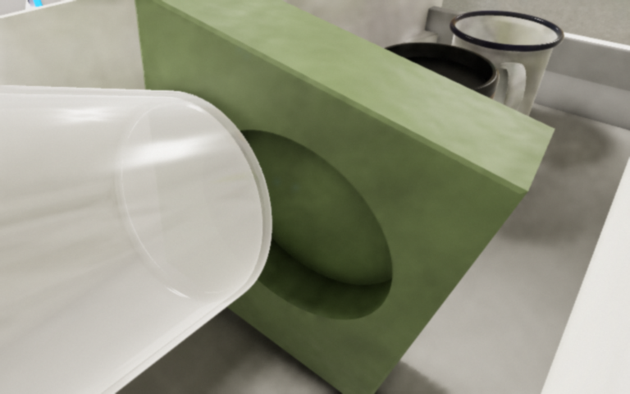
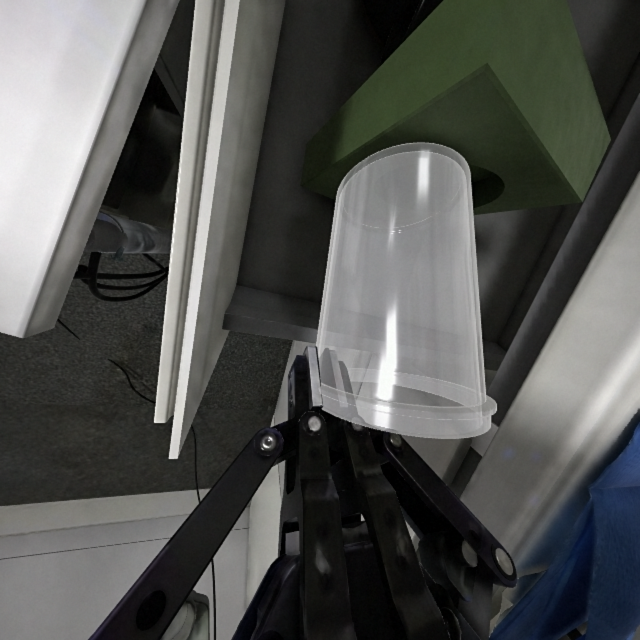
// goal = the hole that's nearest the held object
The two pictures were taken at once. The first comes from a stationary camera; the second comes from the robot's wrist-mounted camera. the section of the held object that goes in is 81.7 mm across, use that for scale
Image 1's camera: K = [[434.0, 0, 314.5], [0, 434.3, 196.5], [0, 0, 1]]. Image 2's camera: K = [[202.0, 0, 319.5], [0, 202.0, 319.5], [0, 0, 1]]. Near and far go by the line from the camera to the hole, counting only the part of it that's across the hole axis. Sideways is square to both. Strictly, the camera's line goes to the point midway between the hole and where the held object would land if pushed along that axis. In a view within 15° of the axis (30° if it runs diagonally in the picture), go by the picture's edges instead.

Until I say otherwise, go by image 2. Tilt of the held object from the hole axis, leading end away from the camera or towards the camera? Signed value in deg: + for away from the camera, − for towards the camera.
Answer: 16
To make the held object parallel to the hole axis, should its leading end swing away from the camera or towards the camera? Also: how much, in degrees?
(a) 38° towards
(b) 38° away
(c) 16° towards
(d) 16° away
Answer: c
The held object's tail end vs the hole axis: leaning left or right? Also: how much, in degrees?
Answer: 12° right
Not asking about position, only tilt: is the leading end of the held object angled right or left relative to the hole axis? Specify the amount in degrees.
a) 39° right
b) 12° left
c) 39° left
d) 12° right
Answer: b
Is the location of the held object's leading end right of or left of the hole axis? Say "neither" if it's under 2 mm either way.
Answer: Left
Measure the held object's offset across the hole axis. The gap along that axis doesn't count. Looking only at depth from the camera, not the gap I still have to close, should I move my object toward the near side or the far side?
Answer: Toward the far side.
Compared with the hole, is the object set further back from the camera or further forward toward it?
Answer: Further forward
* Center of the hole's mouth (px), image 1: [287, 234]
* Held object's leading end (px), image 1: [186, 201]
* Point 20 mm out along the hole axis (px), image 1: [253, 268]
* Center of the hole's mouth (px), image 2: [431, 193]
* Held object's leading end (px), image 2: [396, 198]
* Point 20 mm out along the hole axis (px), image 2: [422, 221]
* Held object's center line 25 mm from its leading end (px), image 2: [394, 234]
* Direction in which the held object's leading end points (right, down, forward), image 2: [0.07, -0.99, 0.08]
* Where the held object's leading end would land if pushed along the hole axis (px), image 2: [402, 172]
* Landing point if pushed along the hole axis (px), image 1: [214, 180]
